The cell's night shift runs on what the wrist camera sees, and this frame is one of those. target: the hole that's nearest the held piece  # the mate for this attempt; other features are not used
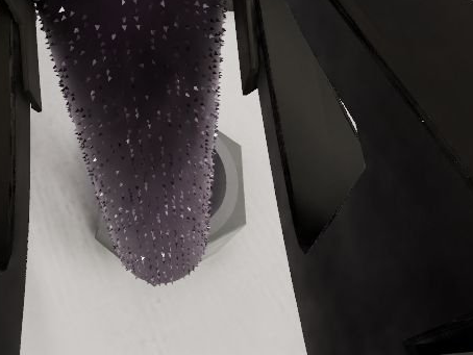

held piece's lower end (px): [160, 233]
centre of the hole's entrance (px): [178, 174]
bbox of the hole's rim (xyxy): [130, 127, 226, 227]
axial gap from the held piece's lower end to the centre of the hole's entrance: 8 mm
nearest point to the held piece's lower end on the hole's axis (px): [182, 167]
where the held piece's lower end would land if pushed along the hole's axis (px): [156, 239]
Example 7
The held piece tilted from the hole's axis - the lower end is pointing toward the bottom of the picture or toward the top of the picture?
down
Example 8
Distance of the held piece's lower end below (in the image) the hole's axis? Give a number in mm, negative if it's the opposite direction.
26
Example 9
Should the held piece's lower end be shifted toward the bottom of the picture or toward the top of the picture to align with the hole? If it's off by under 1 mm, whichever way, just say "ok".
up
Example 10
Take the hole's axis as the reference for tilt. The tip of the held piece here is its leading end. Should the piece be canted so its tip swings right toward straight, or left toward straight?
Left
